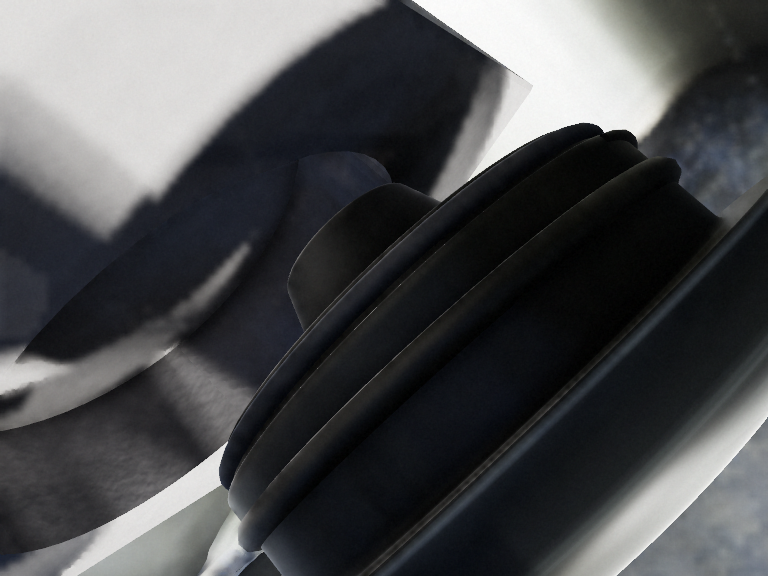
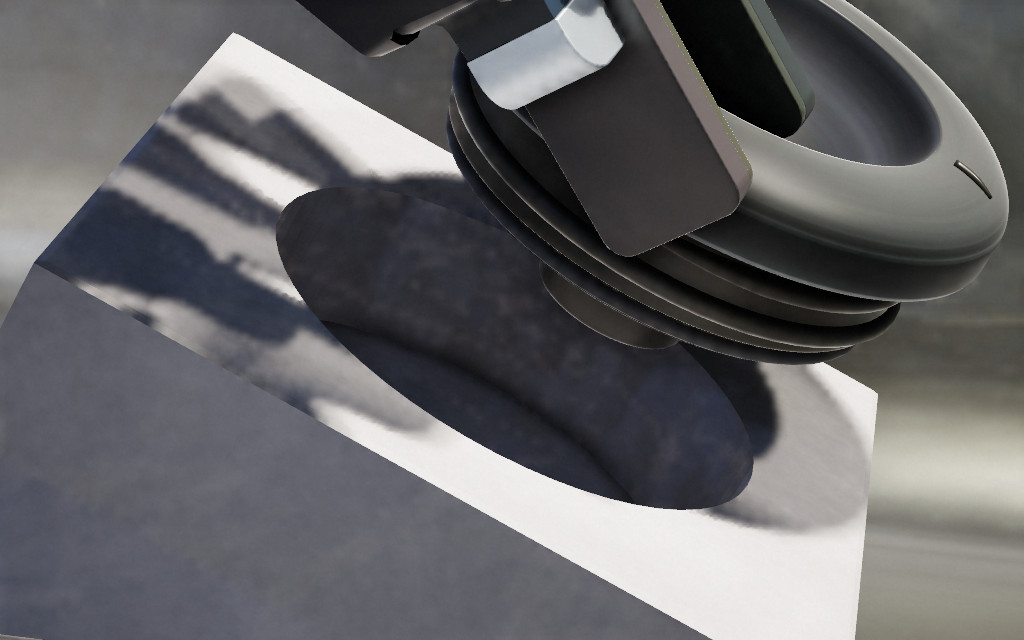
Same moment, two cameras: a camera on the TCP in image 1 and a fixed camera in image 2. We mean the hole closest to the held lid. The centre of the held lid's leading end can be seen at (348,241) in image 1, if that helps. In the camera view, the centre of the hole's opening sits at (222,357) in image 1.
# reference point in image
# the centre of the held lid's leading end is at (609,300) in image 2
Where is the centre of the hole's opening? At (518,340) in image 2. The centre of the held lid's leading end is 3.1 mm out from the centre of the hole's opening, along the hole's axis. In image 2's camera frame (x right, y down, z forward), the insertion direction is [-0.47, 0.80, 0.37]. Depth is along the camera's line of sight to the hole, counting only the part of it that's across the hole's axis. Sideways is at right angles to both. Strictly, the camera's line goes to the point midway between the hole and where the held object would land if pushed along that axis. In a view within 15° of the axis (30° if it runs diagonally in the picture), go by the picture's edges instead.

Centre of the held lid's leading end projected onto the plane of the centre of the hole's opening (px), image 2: (599,317)

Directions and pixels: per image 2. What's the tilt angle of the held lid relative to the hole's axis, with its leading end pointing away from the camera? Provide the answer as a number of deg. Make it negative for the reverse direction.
+5
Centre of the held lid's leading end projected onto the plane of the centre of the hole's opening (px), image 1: (333,229)
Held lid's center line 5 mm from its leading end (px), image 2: (624,274)
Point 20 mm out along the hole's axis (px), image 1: (310,447)

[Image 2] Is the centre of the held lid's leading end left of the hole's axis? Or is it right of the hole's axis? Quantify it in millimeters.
8.6 mm right

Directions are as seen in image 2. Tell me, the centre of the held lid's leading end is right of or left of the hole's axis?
Right
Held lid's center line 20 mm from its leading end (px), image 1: (437,335)

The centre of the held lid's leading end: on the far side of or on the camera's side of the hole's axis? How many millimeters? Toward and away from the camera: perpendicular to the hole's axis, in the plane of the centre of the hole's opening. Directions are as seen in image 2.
25.1 mm to the far side

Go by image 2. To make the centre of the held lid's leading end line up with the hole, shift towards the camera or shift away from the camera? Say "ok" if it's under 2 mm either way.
Towards
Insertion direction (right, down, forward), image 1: [-0.72, -0.64, 0.26]
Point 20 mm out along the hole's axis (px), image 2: (584,228)
